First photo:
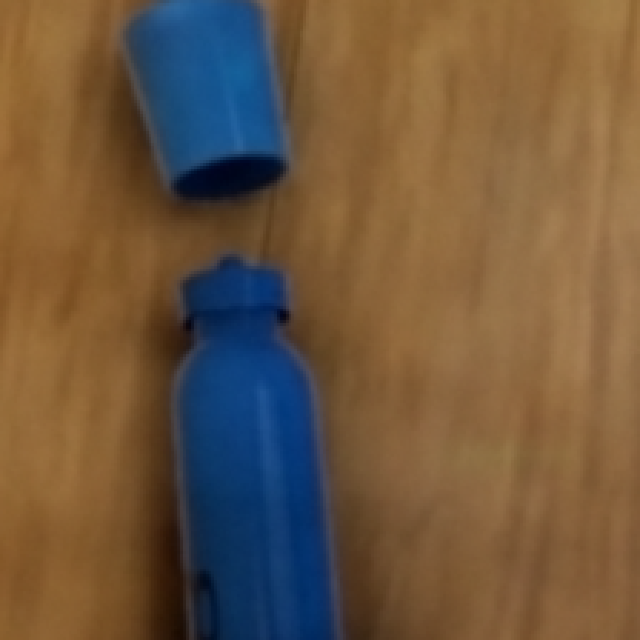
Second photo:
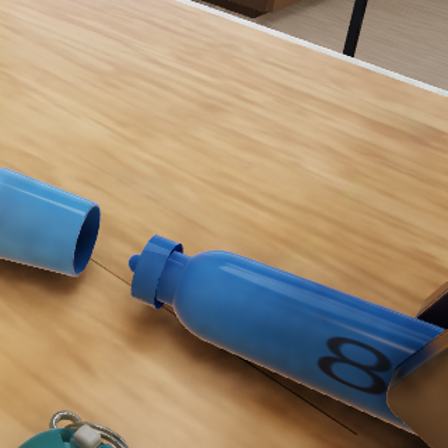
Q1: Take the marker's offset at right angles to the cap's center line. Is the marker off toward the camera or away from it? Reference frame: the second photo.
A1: toward
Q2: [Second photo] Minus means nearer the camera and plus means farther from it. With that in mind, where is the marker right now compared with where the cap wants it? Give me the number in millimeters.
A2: -1.7 mm
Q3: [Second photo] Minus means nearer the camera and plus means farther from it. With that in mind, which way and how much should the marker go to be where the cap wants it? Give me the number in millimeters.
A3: +1.7 mm
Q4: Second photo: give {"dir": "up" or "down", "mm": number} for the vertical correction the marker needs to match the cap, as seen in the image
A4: {"dir": "up", "mm": 1.3}
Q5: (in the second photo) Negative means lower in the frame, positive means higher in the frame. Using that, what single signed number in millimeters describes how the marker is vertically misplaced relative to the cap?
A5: -1.3 mm
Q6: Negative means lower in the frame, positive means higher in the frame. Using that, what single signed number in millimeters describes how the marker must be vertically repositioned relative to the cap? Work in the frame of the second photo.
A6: +1.3 mm
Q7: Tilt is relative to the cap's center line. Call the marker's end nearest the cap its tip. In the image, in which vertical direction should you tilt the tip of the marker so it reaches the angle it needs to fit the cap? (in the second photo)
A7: Down
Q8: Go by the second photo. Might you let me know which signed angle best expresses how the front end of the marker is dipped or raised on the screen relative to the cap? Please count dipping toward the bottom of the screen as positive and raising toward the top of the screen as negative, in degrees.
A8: -4°
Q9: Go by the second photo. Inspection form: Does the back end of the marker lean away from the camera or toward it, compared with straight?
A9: The back end leans 4° toward the camera.
